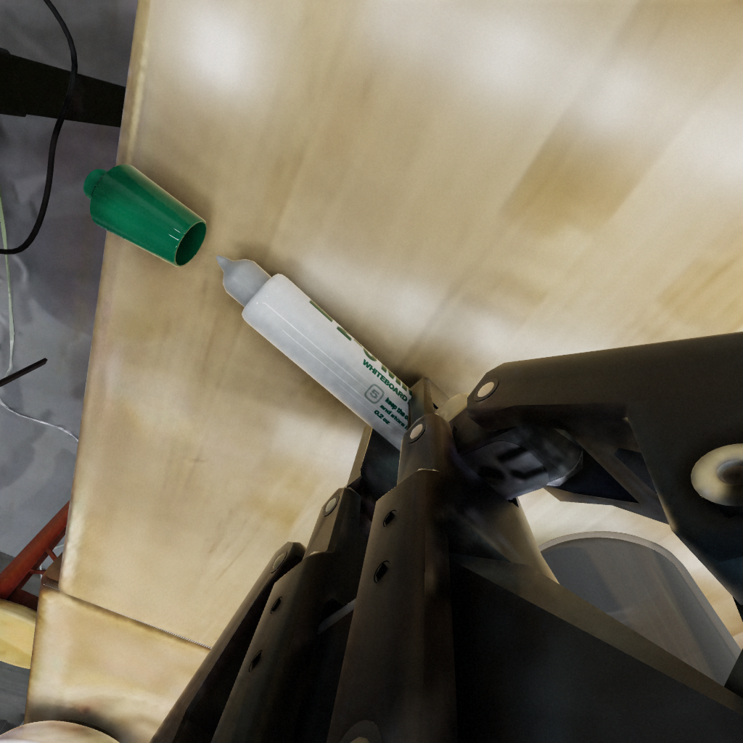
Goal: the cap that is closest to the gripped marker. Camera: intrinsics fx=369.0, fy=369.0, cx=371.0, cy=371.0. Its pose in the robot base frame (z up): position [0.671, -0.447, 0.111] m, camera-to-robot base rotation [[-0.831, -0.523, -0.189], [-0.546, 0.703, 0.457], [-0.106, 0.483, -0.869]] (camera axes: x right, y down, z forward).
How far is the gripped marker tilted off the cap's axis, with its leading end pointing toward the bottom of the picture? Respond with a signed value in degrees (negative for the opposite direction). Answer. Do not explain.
-9.4
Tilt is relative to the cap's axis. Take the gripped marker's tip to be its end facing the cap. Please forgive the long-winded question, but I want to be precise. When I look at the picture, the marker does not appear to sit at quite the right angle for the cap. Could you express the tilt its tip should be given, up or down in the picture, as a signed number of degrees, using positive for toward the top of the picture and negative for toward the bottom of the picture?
-9.4°
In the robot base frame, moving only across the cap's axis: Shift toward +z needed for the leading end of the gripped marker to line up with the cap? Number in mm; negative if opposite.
0.5
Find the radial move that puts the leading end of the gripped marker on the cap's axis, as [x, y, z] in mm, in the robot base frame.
[0.0, 0.8, 0.5]
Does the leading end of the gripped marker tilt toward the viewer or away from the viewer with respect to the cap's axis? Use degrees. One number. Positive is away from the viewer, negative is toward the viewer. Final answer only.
-3.1
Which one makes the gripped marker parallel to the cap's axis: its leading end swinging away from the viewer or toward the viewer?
Away
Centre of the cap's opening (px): (191, 244)
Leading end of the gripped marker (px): (217, 256)
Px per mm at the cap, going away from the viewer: 1.4
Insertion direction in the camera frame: [-0.83, -0.52, -0.19]
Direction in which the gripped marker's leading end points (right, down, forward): [-0.72, -0.64, -0.25]
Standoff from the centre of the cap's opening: 7.3 mm
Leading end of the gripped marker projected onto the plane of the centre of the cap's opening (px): (193, 241)
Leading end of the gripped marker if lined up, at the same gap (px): (215, 259)
